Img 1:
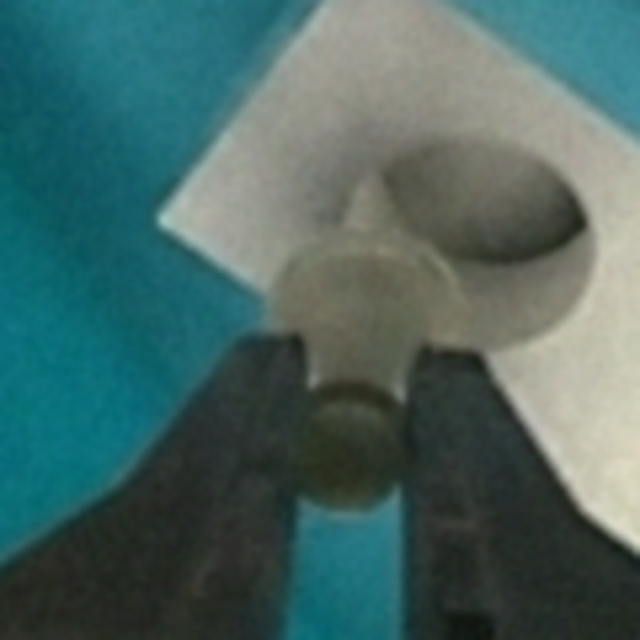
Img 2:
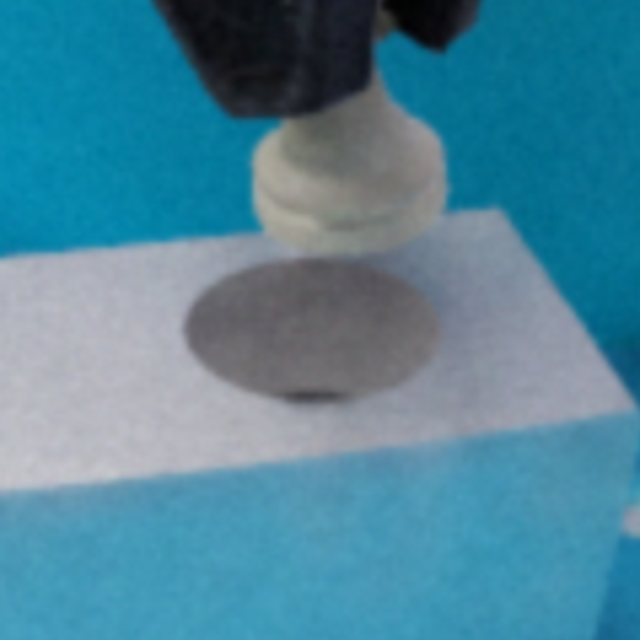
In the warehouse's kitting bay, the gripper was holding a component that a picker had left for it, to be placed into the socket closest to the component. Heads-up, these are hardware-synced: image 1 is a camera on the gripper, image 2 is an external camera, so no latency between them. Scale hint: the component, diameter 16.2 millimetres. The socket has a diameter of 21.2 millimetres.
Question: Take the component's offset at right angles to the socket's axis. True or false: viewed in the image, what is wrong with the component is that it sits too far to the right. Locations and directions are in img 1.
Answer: False

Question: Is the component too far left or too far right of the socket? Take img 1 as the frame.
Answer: left

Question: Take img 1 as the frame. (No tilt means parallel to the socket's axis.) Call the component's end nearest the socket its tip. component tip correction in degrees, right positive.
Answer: 7

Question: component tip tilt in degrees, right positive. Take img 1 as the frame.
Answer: -7

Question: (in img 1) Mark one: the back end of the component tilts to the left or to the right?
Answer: right

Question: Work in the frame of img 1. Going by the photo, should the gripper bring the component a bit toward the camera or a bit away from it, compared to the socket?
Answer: A bit toward the camera, 4 mm.

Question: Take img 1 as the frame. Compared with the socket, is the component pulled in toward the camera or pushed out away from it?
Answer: Pushed out

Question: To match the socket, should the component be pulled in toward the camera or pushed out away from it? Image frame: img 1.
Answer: Pulled in
